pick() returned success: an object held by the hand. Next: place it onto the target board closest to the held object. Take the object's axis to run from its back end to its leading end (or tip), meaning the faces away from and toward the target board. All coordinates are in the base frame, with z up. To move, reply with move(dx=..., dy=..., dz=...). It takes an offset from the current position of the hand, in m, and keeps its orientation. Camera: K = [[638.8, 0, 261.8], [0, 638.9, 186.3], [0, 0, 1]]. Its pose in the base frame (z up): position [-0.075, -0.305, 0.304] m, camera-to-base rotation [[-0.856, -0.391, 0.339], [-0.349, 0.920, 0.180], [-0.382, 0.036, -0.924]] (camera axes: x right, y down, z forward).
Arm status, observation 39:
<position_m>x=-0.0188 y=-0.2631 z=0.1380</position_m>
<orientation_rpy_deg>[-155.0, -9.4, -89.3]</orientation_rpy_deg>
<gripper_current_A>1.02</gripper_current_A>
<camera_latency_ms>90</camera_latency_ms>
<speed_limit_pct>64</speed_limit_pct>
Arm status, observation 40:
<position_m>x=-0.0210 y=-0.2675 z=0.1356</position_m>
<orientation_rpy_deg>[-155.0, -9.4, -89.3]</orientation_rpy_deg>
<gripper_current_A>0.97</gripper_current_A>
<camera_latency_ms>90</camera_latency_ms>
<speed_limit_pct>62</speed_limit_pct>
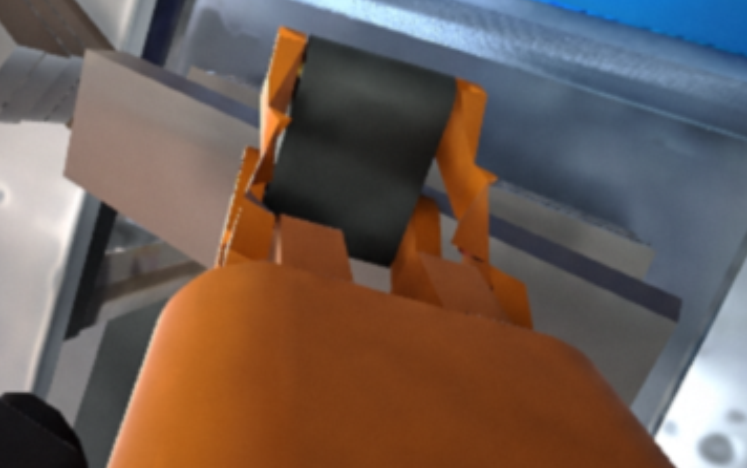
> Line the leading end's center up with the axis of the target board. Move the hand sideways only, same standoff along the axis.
move(dx=-0.0042, dy=-0.0025, dz=0.0000)
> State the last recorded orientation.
[-155.0, -9.4, -89.3]
